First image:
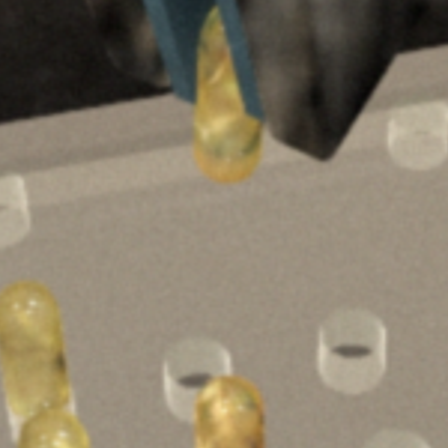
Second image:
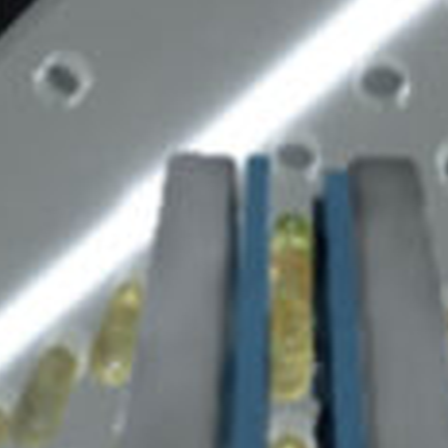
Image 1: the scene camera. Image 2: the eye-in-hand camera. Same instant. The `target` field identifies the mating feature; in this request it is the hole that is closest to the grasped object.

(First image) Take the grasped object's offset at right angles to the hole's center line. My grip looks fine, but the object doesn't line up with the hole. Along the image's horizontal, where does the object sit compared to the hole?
To the right of it.

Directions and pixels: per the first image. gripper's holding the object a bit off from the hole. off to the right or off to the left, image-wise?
to the right

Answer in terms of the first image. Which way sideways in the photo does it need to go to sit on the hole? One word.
left

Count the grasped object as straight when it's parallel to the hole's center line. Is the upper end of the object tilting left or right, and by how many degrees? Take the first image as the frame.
Right, 3 degrees

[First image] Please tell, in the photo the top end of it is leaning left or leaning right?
right

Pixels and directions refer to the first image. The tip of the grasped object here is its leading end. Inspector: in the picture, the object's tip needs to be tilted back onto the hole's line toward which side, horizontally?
Right

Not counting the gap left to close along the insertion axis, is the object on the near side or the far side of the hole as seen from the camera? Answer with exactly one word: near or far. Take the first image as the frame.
far

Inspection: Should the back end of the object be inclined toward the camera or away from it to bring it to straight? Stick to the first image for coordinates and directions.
The back end should be inclined 3° away from the camera.

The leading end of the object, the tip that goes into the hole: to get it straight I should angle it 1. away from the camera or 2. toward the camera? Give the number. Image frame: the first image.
2

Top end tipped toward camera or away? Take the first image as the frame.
toward
